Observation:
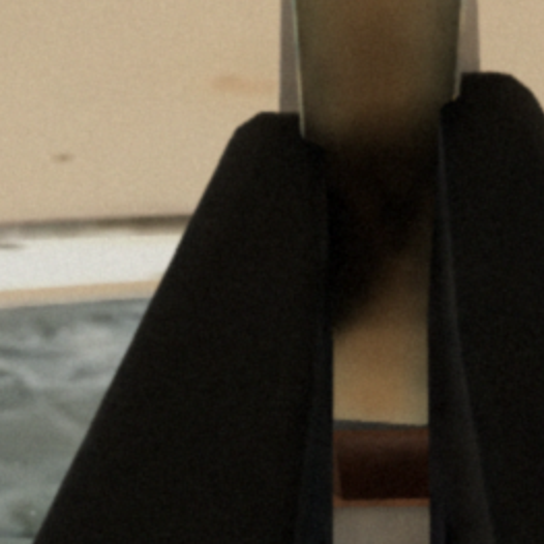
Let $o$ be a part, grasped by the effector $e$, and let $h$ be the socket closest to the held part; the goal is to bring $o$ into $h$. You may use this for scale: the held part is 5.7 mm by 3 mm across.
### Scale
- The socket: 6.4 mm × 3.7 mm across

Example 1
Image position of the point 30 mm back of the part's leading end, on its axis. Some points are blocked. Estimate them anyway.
[380, 28]

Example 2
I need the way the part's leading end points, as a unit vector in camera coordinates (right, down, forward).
[-0.03, 0.49, 0.87]

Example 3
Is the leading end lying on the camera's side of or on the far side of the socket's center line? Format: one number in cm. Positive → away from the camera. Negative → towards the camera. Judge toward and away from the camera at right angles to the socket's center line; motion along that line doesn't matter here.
0.02

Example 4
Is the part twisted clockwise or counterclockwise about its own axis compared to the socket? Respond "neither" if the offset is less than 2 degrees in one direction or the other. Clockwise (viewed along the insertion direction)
Clockwise

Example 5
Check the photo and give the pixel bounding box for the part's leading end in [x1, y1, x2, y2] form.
[319, 368, 437, 430]

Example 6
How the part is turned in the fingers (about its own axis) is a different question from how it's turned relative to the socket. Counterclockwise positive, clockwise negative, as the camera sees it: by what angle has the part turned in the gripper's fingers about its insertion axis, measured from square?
-5°

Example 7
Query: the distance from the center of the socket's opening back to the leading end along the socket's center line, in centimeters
1.19 cm

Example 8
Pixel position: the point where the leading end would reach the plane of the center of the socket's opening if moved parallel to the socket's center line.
[381, 464]

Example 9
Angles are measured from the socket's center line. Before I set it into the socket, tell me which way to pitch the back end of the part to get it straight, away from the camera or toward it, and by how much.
Toward the camera by 7°

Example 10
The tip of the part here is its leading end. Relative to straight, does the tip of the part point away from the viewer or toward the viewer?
toward

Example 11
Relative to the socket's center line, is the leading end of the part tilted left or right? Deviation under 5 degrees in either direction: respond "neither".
neither

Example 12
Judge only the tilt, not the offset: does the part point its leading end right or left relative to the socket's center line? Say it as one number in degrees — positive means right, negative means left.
-1

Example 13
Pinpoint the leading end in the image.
[378, 399]

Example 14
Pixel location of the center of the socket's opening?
[387, 467]
